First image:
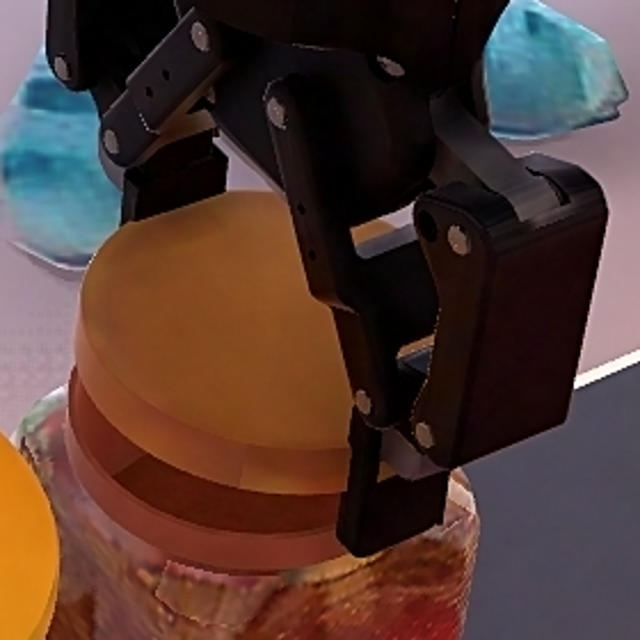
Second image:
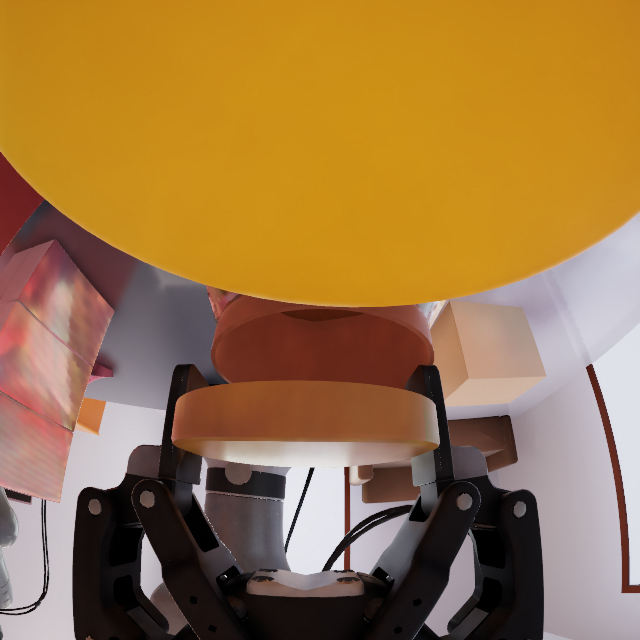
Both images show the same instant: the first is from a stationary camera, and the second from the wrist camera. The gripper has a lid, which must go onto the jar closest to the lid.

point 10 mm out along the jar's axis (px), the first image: [256, 369]
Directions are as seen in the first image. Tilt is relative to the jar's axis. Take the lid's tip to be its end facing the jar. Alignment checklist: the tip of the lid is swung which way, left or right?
left
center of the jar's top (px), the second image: [322, 372]
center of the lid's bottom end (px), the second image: [305, 422]
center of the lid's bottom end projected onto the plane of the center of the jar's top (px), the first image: [267, 420]
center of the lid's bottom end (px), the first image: [273, 358]
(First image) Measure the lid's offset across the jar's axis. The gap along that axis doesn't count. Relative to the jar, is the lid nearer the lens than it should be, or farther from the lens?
Nearer
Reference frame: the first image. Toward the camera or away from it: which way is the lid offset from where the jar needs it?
Toward
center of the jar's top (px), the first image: [252, 405]
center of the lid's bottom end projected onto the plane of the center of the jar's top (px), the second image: [307, 372]
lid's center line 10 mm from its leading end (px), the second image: [305, 454]
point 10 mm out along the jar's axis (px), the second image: [322, 401]
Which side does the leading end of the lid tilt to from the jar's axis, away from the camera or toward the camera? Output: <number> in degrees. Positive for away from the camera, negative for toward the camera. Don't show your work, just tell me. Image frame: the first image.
-4
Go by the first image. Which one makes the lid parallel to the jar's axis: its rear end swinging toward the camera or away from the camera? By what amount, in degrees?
toward, 4°
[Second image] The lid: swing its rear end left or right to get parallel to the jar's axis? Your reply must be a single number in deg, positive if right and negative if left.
-1
